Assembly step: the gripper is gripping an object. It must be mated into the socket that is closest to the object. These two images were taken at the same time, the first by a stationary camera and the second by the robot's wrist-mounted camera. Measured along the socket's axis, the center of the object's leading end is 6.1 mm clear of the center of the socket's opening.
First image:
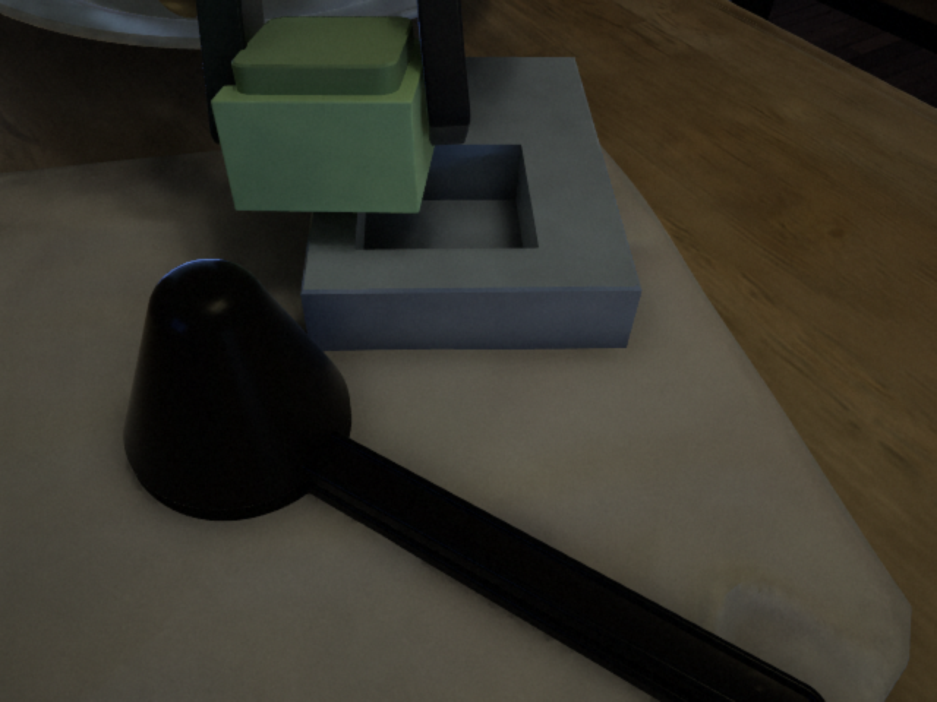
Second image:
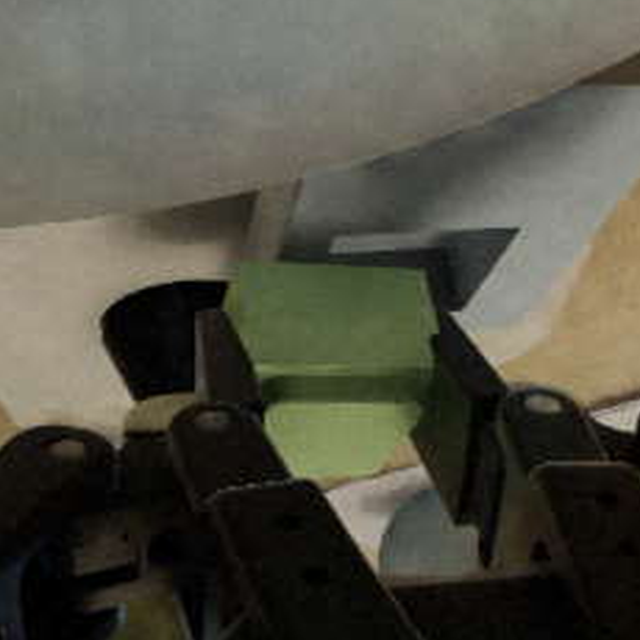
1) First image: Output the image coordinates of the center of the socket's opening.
[444, 192]
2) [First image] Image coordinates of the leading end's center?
[343, 171]
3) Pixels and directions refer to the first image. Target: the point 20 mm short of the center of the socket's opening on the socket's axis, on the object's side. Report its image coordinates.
[445, 99]
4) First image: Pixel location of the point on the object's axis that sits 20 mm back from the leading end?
[330, 62]
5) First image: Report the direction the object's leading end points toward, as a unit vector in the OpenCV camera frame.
[0.02, 0.78, 0.62]
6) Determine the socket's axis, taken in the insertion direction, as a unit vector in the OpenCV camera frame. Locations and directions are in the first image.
[-0.03, 0.67, 0.74]
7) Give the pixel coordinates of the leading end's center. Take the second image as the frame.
[307, 320]
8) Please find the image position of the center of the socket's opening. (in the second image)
[405, 277]
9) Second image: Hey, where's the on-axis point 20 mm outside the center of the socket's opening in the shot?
[428, 382]
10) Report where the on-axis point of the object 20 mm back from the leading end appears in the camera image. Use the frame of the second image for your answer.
[324, 422]
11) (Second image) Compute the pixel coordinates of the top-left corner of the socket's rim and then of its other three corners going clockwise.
[335, 236], [522, 226], [462, 310], [299, 323]
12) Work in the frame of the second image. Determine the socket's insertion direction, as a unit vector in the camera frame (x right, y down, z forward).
[-0.10, -0.90, 0.42]
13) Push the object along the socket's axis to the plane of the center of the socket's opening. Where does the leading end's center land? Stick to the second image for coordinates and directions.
[301, 288]
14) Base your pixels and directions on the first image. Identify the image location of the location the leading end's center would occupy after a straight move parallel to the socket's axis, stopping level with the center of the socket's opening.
[346, 197]
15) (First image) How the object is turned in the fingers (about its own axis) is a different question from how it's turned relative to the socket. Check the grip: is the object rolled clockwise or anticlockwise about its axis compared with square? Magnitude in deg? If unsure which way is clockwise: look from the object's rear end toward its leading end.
Clockwise, 8°
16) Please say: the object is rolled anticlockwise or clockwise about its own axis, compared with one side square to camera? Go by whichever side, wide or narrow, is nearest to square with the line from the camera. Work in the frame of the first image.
Clockwise
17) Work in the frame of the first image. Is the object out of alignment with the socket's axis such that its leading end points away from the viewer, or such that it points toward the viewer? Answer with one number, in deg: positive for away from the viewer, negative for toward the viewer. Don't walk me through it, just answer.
-10
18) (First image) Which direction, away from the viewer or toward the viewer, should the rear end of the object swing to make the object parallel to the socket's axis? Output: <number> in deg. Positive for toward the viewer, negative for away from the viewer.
+10
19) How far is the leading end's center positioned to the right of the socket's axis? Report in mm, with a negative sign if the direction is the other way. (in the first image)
-18.9
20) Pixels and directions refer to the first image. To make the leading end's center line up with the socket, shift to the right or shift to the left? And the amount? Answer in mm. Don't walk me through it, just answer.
Right, 18.9 mm
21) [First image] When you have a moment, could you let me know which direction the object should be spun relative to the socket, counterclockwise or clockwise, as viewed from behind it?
Counterclockwise
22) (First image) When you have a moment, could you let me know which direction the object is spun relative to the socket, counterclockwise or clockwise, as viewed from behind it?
Clockwise
